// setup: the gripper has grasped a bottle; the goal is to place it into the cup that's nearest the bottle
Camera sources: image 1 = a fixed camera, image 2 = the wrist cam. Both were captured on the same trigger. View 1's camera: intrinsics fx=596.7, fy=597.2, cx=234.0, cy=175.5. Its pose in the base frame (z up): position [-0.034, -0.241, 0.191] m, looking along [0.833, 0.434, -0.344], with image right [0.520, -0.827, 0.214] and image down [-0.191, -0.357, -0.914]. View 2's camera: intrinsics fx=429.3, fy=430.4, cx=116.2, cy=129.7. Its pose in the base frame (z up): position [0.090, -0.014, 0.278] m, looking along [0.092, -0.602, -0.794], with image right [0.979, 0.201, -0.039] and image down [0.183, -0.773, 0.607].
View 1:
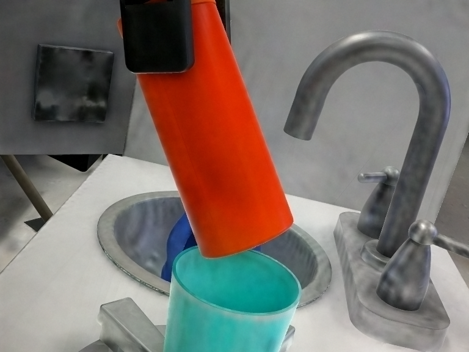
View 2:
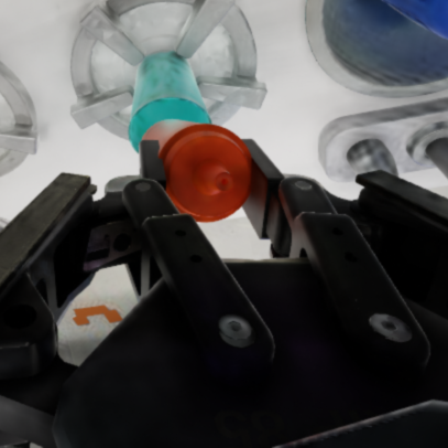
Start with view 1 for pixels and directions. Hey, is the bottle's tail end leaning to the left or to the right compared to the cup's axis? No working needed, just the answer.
left

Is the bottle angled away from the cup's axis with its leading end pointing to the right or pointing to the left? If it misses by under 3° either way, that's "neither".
right

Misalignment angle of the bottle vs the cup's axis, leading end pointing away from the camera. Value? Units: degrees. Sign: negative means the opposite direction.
-12

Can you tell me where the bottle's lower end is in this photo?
(248,239)

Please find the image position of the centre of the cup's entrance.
(237,276)

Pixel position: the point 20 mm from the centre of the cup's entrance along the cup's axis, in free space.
(249,228)

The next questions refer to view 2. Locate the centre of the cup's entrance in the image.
(170,133)

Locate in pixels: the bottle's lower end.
(171,151)

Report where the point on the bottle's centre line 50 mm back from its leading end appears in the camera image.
(187,159)

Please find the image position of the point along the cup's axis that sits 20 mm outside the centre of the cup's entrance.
(172,155)

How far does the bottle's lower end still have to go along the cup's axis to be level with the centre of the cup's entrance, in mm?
16 mm

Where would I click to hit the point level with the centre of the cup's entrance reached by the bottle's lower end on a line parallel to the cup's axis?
(169,133)

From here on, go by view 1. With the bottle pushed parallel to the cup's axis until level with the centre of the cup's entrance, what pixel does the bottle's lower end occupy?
(238,276)
